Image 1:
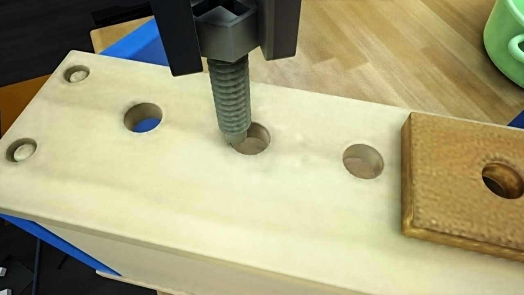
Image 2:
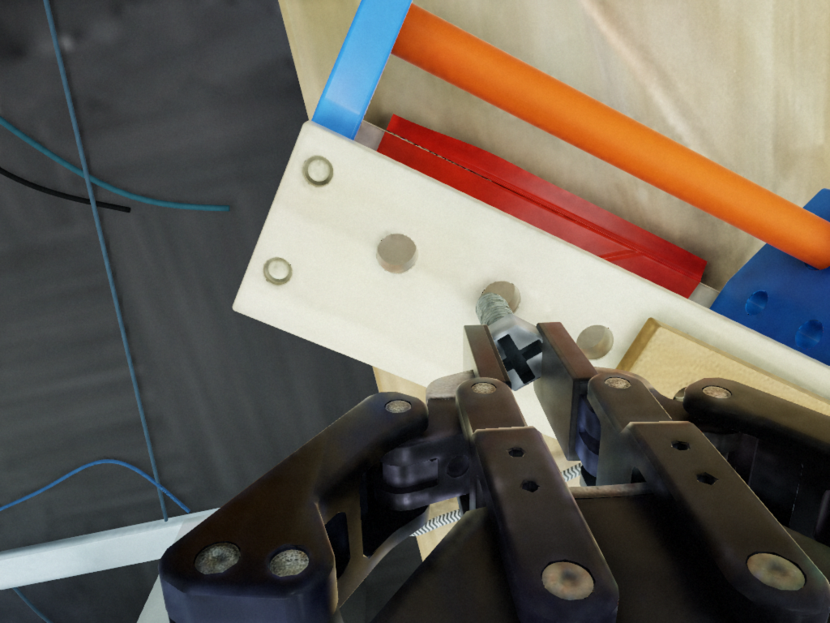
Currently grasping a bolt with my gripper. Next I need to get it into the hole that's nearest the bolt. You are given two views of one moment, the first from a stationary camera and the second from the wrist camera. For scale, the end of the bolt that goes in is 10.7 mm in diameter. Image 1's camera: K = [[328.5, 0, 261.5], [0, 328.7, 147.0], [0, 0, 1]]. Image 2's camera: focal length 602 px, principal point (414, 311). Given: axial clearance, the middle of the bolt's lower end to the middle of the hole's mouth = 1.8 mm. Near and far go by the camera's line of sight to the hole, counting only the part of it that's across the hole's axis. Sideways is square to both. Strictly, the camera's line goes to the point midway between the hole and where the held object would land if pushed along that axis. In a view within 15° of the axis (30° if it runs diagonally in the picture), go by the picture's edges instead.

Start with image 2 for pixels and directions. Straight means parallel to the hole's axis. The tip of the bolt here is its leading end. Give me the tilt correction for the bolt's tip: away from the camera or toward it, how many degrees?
Toward the camera, 2°
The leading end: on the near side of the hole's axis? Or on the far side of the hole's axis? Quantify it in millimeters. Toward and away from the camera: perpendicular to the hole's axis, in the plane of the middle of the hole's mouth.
2.3 mm to the near side
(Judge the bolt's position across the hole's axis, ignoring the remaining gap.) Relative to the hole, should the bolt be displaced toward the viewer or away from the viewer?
Away from the viewer
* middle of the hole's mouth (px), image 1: (249, 137)
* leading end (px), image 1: (236, 136)
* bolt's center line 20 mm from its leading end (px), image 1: (231, 96)
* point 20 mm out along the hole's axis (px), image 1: (248, 100)
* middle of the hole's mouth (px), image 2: (500, 300)
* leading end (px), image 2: (488, 301)
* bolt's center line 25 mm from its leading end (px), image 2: (500, 326)
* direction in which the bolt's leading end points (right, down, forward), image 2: [-0.03, -0.32, 0.95]
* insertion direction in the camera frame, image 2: [-0.04, -0.36, 0.93]
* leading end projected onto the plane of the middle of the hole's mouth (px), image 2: (487, 299)
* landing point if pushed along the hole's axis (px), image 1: (236, 139)
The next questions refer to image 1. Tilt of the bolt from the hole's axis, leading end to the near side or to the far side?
near side
